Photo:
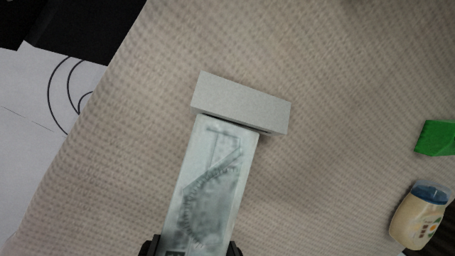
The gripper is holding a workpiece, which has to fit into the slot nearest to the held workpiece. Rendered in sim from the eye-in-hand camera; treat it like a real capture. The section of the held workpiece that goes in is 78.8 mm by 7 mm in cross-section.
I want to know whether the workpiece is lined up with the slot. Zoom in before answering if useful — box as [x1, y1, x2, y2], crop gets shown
[110, 46, 320, 256]
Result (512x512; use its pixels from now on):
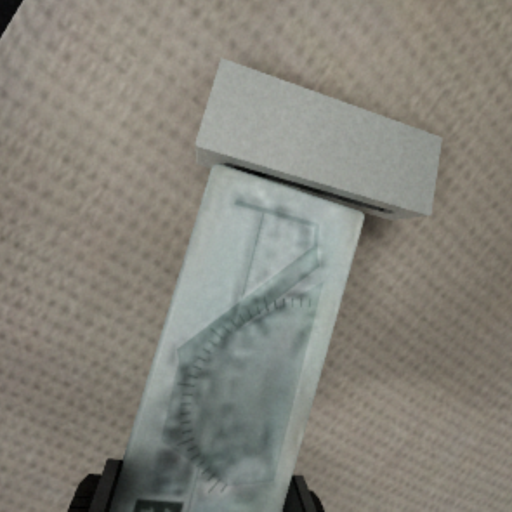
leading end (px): [293, 188]
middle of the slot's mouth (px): [313, 189]
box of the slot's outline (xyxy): [233, 164, 388, 211]
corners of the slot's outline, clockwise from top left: [234, 164], [388, 209], [380, 211], [233, 168]
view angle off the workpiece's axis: 83 degrees
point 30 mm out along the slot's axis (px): [299, 249]
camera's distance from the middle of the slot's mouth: 16.0 cm
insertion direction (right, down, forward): [0.23, -0.95, 0.19]
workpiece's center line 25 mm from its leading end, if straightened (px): [281, 239]
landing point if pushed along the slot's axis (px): [294, 183]
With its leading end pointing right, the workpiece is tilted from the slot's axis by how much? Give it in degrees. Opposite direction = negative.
4
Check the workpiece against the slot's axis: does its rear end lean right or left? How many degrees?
4 degrees left
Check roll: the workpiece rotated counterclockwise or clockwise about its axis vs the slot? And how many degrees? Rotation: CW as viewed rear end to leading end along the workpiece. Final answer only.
2 degrees clockwise
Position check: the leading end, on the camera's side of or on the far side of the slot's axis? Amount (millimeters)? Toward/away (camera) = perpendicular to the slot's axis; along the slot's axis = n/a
Unclear from this view: probably between 11.0 mm to the camera's side and 4.0 mm to the far side. I'd look again from closer, or from another side.
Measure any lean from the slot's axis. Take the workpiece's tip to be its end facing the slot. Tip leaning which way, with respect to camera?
Toward the camera.
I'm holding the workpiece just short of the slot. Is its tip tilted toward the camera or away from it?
Toward the camera.
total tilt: 8 degrees
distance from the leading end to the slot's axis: 10.0 mm
